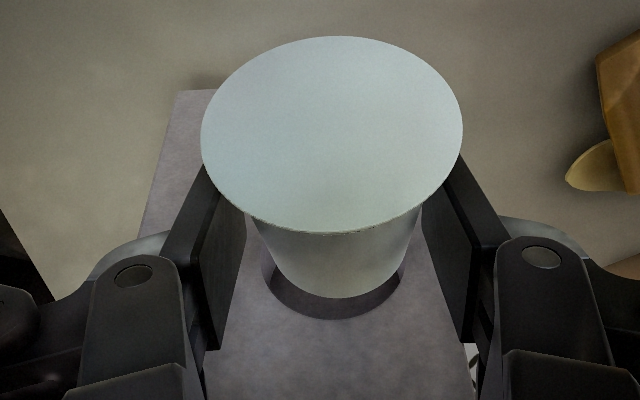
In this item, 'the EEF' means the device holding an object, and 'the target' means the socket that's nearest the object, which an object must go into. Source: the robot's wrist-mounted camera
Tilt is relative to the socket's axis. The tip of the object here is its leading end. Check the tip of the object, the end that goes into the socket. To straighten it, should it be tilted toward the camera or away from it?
Toward the camera
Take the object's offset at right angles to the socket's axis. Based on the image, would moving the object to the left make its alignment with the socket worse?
No
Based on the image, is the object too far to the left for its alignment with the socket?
No
